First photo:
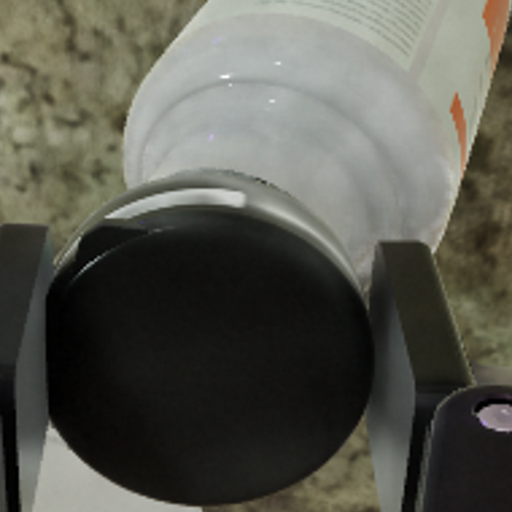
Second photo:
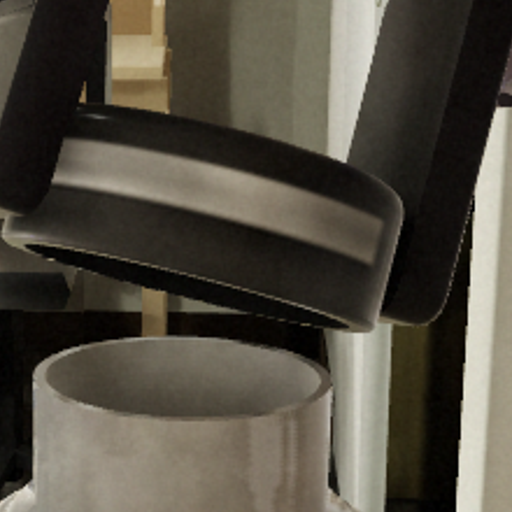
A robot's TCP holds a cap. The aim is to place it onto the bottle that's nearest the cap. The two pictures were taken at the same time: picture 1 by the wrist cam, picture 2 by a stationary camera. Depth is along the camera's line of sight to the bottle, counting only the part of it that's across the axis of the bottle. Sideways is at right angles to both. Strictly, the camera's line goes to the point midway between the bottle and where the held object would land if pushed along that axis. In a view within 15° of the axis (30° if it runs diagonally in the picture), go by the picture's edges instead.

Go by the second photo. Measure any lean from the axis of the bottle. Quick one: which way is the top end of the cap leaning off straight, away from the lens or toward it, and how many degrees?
Away from the lens, 17°
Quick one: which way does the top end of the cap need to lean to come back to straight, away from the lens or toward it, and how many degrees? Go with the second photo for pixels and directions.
Toward the lens, 17°
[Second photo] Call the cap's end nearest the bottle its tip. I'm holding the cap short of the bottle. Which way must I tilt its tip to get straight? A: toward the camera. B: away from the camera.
B
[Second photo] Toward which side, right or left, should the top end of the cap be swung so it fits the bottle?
left
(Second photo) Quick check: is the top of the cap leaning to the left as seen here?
No.
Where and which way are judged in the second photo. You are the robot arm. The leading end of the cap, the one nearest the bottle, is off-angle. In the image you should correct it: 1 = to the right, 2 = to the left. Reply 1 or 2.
1
